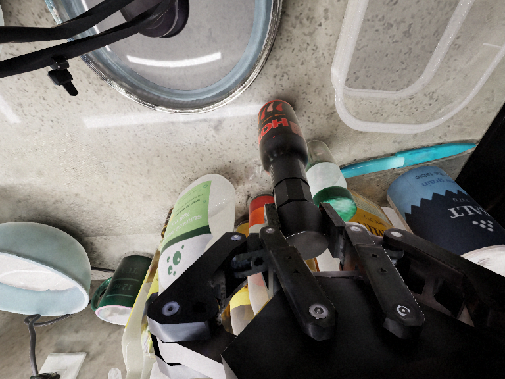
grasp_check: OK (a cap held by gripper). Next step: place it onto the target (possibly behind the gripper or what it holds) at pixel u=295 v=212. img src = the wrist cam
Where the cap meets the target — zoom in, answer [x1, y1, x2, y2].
[250, 170, 350, 270]
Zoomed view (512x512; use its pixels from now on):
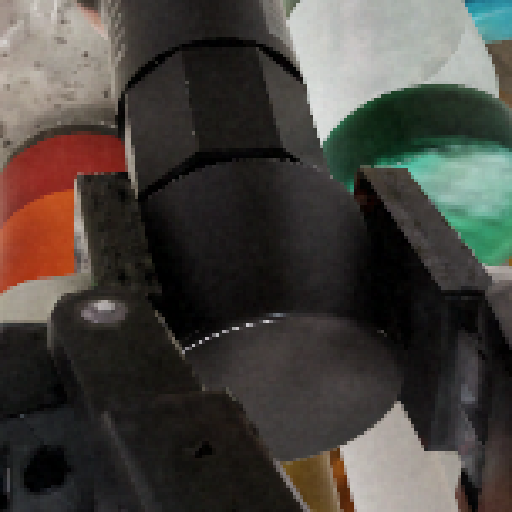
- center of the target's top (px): x=232, y=217
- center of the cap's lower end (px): x=239, y=244
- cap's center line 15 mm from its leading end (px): x=257, y=329
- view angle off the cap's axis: 49°
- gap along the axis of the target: 3.5 mm
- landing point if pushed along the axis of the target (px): x=235, y=225
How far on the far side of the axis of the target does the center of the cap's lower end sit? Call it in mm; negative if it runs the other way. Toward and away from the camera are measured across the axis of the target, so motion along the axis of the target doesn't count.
+1.8
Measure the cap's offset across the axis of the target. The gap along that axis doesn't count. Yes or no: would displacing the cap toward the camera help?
Yes
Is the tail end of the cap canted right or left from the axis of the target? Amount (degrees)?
right, 1°
